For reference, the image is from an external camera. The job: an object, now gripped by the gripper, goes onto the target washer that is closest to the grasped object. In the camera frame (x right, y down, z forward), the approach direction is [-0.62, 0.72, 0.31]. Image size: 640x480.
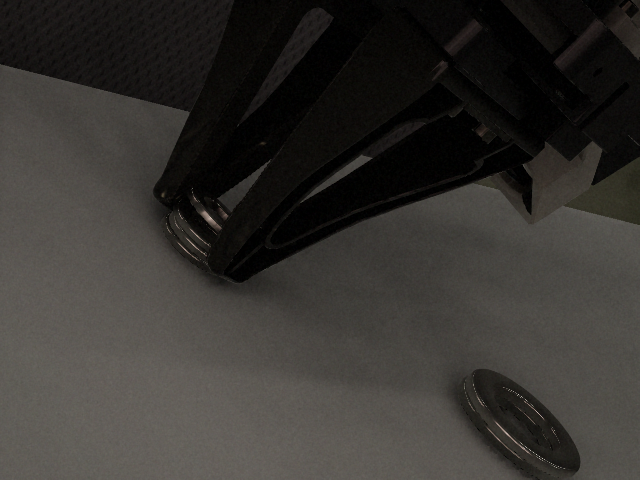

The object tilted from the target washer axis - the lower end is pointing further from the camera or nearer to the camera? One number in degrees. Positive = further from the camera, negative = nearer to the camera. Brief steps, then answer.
If it were straight, the object would be seen about 70° from end-on
It's seen about 78° from end-on
Its back end leans 78 - 70 = 8° further from the camera, so its lower end points nearer to the camera
=> -8
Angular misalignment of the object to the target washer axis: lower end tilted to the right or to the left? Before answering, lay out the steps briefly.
Lower end at (216, 219)
10 mm back along its center line: (246, 189)
If it were straight, that would be at (242, 187)
The difference has a component of 4.0 px to the right
At about 4.42 px/mm, that's 4.0 / 4.42 = 0.9 mm
Its back end leans asin(0.9 / 10) = 5° that way, so its lower end points to the left
=> left
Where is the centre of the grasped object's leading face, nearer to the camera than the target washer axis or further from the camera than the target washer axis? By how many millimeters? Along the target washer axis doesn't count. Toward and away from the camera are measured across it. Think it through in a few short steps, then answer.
Lower end at (216, 219), target washer at (212, 226)
Gap along the axis ≈ 2.0 mm
Pushed straight on, it lands at (210, 226)
Its miss has a component of 0.5 px nearer to the camera
Scale that way ≈ 1.49 px/mm
Offset = 0.5 / 1.49 = 0.3 mm
=> 0.3 mm nearer
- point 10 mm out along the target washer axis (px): (238, 194)
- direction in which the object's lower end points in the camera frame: [-0.70, 0.69, 0.17]
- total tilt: 10°
